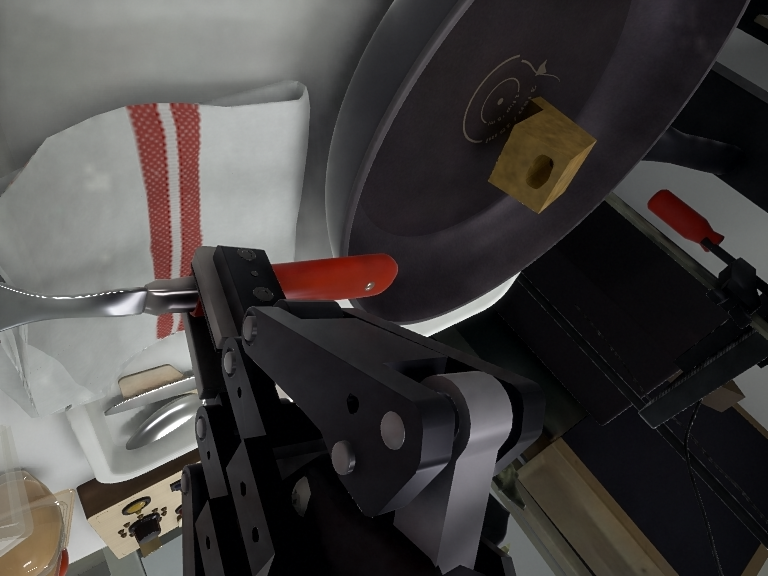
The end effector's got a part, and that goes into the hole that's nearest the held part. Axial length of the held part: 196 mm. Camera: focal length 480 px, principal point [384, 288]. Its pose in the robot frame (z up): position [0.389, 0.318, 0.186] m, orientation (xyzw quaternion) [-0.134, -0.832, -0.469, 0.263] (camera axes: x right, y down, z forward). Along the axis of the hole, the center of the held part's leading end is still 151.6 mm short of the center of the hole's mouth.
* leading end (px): [392, 273]
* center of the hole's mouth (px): [539, 172]
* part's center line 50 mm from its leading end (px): [295, 284]
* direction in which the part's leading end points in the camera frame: [0.69, -0.10, 0.72]
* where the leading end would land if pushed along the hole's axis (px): [538, 169]
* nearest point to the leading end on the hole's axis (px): [394, 277]

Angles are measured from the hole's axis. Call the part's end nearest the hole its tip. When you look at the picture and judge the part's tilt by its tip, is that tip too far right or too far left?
The tip is too far right.

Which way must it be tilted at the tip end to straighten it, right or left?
left

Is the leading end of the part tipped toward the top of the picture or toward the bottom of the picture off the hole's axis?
down

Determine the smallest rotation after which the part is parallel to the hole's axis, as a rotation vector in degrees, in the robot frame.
[-8, -13, 15]

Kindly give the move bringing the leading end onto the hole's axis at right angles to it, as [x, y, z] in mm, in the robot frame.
[-0.1, 1.3, 1.8]

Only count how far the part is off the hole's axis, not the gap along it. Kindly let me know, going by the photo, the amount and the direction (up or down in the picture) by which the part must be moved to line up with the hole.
Down, 1.8 mm

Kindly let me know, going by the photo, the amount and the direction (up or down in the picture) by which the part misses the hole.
Up, 1.8 mm

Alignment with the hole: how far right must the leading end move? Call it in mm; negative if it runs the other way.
1.3
